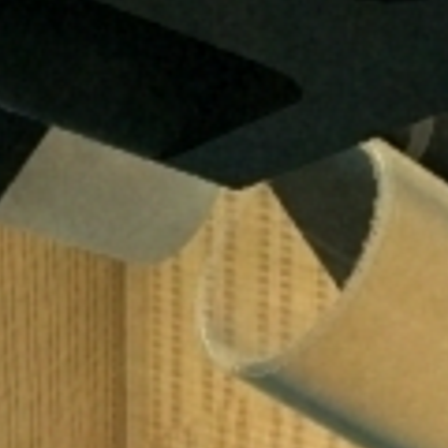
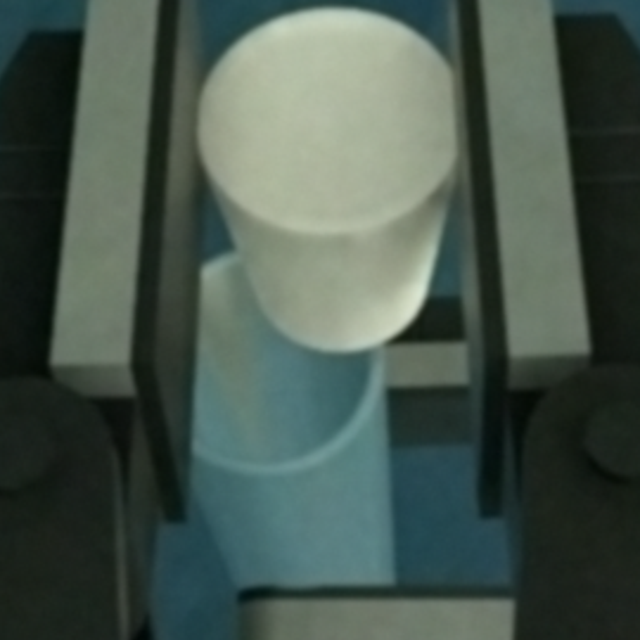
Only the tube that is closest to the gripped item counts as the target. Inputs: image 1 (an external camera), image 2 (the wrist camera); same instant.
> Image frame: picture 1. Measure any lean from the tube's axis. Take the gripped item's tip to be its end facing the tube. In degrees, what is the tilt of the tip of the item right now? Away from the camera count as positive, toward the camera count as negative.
-6°
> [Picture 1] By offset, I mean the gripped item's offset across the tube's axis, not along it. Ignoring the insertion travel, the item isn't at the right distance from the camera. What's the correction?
Bring it closer to the camera.
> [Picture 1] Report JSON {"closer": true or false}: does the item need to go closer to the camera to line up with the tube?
{"closer": true}
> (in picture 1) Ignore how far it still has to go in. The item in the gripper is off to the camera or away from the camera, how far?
Away from the camera, 8.9 mm.
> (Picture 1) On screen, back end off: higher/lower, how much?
Lower, 7°
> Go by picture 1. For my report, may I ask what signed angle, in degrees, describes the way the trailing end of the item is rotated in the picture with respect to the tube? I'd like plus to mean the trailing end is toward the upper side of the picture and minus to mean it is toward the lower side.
-7°
